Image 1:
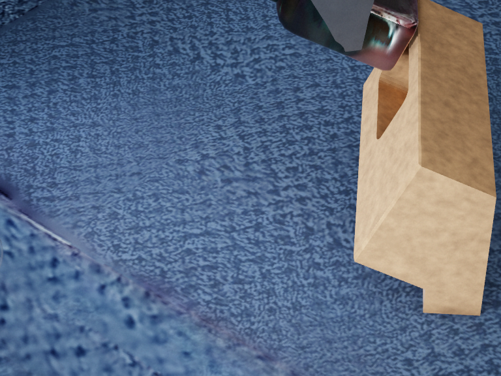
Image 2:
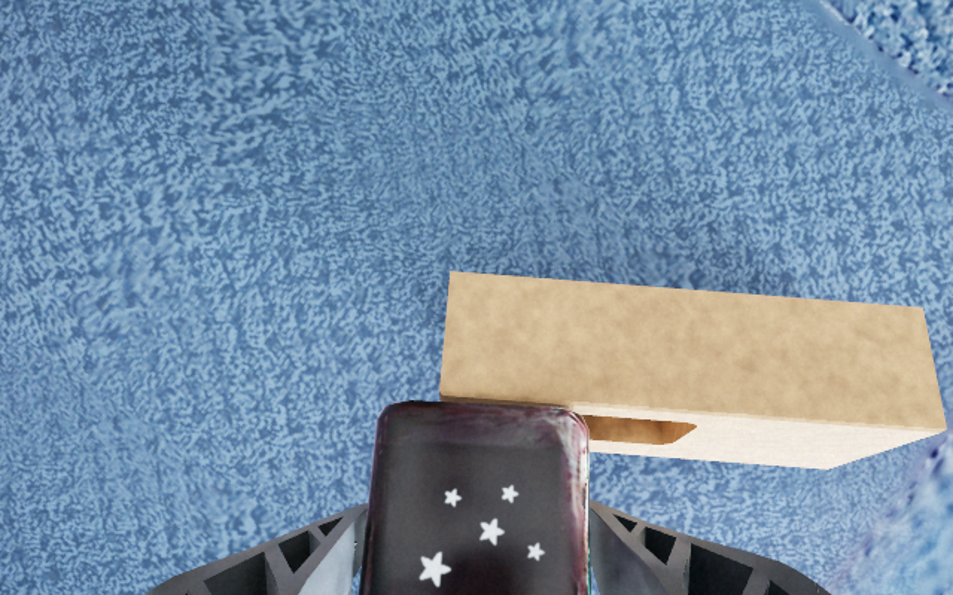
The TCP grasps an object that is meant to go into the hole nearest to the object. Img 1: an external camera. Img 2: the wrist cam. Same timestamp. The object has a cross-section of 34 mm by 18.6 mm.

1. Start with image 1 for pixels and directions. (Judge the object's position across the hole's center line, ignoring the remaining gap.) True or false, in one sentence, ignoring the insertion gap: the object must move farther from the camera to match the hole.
False, it must not move farther from the camera.
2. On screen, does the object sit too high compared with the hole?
Yes
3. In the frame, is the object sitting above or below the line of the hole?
Above
